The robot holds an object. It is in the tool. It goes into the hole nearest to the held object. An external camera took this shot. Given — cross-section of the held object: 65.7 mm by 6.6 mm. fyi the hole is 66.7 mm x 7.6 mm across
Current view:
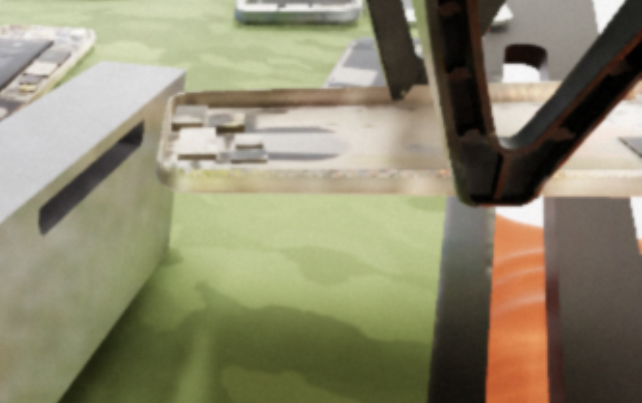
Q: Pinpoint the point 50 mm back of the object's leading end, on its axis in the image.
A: [356, 133]

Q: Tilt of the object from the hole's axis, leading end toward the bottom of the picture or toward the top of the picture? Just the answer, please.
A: down

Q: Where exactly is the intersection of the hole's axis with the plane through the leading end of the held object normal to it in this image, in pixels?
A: [124, 175]

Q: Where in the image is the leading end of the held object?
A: [160, 136]

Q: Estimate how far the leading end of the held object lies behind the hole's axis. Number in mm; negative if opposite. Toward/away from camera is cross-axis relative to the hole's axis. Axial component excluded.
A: 25.3

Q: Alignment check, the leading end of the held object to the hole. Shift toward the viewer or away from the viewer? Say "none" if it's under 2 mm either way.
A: toward

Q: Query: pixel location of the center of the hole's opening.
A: [98, 171]

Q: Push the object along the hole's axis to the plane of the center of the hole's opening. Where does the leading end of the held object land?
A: [137, 132]

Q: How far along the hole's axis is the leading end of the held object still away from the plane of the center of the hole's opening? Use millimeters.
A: 6.9 mm

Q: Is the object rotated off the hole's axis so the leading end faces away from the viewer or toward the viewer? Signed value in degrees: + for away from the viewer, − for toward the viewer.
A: -13

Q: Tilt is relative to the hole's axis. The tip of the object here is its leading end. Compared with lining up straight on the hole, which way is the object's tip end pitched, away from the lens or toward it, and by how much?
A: Toward the lens, 13°

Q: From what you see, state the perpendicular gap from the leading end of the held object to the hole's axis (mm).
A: 27.8 mm
